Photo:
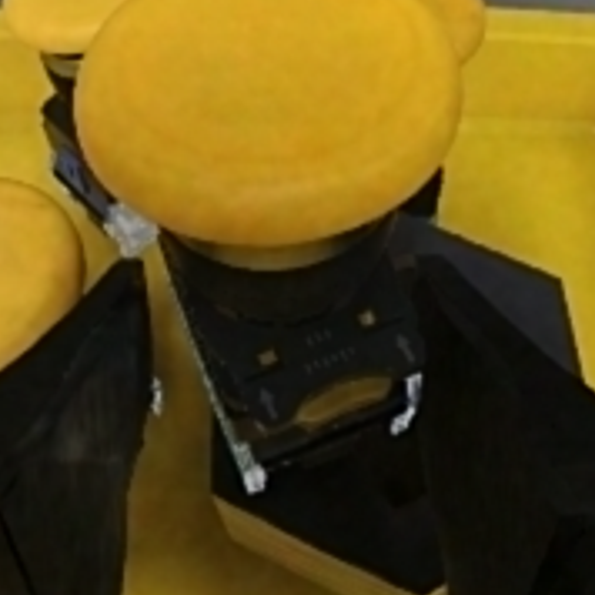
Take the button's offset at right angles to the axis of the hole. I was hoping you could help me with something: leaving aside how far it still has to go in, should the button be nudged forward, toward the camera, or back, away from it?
back
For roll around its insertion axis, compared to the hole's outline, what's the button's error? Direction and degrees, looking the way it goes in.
Clockwise 9°
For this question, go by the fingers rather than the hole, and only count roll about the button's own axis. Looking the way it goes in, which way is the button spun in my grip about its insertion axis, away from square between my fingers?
Counterclockwise
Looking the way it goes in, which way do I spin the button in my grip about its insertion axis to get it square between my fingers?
Clockwise
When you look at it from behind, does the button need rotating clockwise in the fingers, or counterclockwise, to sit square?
clockwise
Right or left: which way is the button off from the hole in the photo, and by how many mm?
Left, 19 mm
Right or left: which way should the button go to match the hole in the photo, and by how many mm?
Right, 19 mm
